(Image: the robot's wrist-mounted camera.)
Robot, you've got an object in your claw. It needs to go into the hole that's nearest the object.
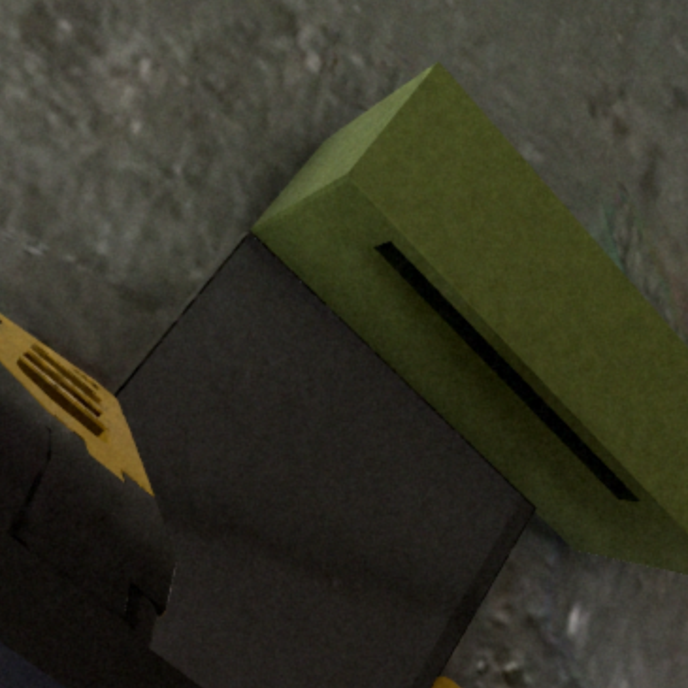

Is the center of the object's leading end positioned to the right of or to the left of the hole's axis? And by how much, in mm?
Left, 19.1 mm
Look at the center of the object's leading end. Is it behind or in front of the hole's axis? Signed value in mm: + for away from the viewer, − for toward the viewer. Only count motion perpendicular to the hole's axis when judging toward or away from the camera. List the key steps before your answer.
Leading end at [396, 378], hole at [513, 380]
Gap along the axis ≈ 19.3 mm
Pushed straight in, it lands at [446, 305]
Its miss has a component of 31.0 px toward the viewer
Scale that way ≈ 2.37 px/mm
Offset = 31.0 / 2.37 = 13.1 mm
Answer: -13.1
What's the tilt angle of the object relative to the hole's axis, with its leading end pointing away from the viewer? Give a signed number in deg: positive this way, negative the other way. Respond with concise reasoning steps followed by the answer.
If it were straight, the object would be seen about 67° from end-on
It's seen about 69° from end-on
Its back end leans 69 - 67 = 2° away from the viewer, so its leading end points toward the viewer
Answer: -2
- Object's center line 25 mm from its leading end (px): [323, 484]
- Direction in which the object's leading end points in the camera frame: [0.59, -0.75, 0.30]
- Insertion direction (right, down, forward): [0.59, -0.74, 0.32]
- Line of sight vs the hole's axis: 63 deg
